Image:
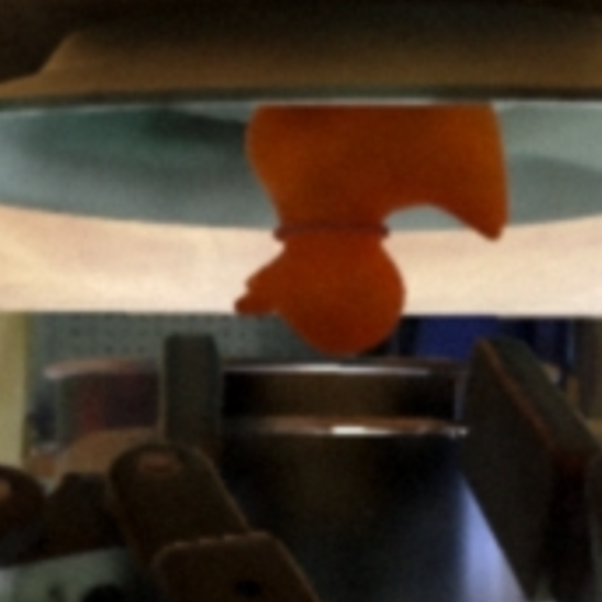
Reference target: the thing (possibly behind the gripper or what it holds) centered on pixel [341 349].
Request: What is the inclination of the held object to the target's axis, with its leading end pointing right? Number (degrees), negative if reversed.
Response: -1

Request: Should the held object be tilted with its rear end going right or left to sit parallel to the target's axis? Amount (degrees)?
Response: 1° left

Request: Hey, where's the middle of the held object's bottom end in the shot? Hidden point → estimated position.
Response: [294, 368]

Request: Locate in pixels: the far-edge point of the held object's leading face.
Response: [298, 377]

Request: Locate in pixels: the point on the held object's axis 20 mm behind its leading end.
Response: [294, 472]

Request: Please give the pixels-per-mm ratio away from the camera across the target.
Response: 0.3

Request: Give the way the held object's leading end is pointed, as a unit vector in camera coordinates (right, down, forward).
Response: [0.01, -1.00, 0.06]

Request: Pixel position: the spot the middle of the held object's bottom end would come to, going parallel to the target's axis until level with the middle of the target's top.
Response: [294, 348]
